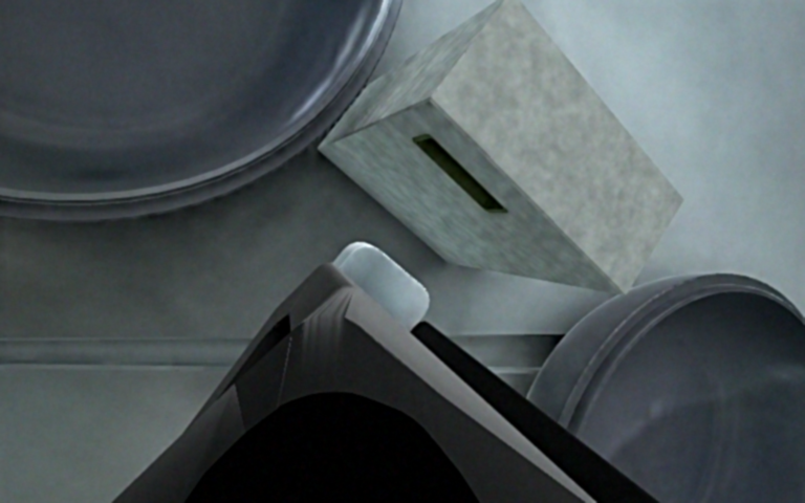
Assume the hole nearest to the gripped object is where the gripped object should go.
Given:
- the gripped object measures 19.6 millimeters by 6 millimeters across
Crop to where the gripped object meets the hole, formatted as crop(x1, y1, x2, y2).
crop(310, 50, 580, 320)
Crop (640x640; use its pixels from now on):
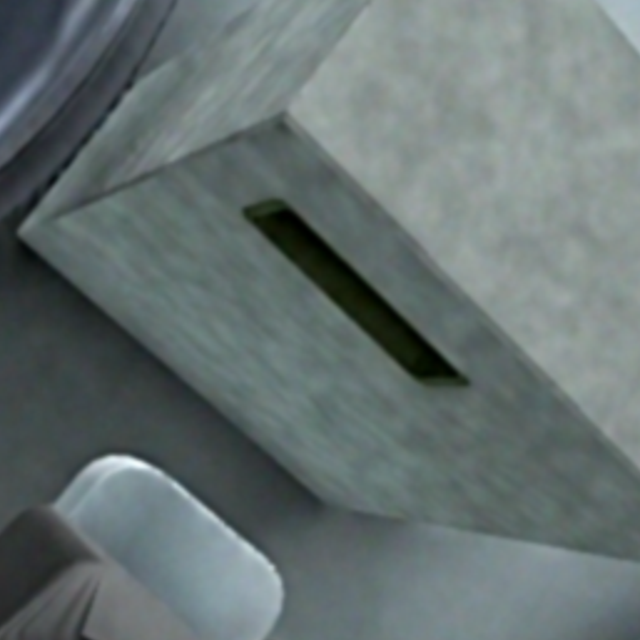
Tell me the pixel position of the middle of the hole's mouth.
(356, 298)
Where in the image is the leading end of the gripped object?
(206, 512)
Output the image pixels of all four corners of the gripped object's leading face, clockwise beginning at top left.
(115, 441), (137, 449), (297, 583), (268, 568)
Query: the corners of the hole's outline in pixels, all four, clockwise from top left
(248, 219), (288, 207), (463, 377), (414, 378)
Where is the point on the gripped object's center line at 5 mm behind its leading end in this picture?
(168, 562)
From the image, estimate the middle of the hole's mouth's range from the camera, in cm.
10.7 cm
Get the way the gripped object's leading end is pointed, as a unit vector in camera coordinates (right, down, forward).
[0.61, -0.79, 0.12]
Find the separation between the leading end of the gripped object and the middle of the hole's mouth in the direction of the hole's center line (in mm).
22.3 mm
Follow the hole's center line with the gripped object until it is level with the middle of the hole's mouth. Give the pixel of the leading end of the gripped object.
(360, 299)
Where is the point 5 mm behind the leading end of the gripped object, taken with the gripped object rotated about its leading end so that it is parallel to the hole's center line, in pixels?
(170, 563)
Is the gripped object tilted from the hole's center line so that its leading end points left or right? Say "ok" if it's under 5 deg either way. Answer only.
ok
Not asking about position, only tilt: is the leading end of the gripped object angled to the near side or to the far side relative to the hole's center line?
near side
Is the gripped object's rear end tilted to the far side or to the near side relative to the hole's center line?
far side
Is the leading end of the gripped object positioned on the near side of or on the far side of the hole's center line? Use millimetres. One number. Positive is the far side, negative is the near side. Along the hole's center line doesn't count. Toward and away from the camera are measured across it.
-0.4
